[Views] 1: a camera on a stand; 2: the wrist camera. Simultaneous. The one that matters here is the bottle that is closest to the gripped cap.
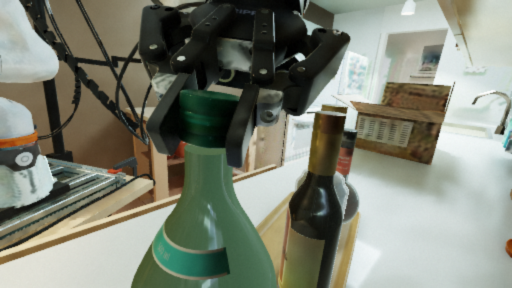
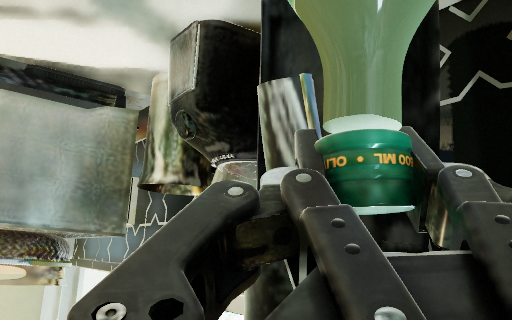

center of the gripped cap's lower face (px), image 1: (209, 139)
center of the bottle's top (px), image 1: (209, 147)
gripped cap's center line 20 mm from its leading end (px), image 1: (212, 100)
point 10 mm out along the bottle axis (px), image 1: (209, 128)
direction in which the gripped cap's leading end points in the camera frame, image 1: [-0.15, 0.95, 0.29]
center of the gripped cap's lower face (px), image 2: (361, 140)
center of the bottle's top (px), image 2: (361, 127)
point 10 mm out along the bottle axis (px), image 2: (361, 156)
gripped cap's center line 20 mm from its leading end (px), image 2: (365, 201)
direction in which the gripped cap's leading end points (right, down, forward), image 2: [-0.02, -0.98, 0.20]
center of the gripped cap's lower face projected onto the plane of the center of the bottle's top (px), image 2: (361, 127)
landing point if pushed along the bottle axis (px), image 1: (209, 147)
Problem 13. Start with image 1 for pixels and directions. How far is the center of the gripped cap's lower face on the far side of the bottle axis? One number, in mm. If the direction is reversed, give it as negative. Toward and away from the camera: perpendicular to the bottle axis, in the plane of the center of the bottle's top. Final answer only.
0
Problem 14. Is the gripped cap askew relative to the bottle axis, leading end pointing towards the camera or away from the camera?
away
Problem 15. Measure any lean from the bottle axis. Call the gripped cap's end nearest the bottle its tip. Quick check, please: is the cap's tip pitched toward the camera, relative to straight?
No
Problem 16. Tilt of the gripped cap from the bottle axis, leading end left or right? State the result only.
left
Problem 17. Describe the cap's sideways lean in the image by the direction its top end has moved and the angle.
Right, 4°
